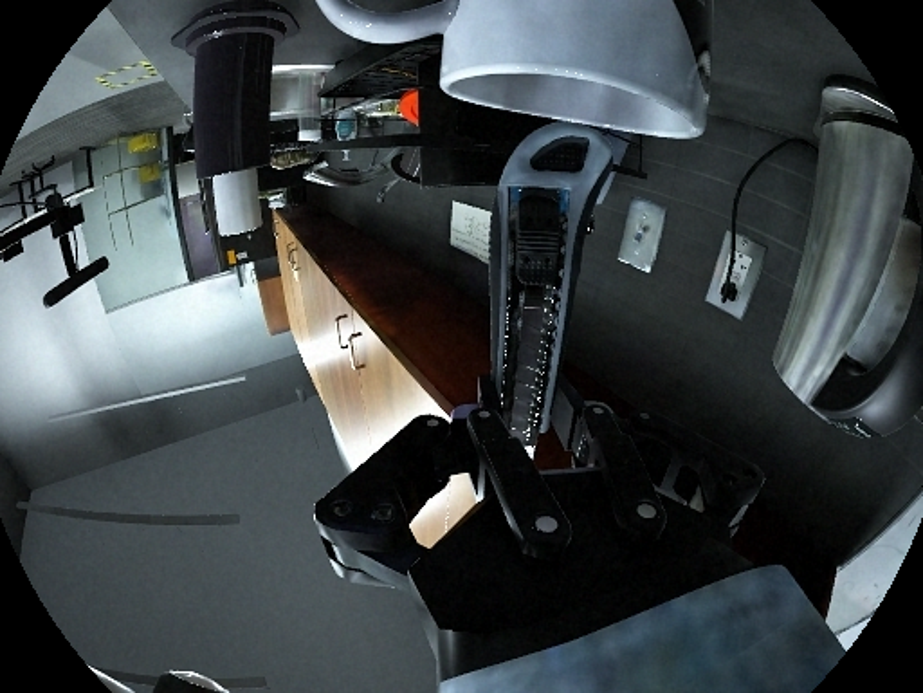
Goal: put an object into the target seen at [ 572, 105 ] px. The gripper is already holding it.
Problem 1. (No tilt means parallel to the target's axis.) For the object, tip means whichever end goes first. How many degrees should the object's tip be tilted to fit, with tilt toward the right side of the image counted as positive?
5°
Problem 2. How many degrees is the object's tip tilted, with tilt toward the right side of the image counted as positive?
-5°
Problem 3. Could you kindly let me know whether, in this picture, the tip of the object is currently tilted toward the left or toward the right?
The tip is tilted toward the left.
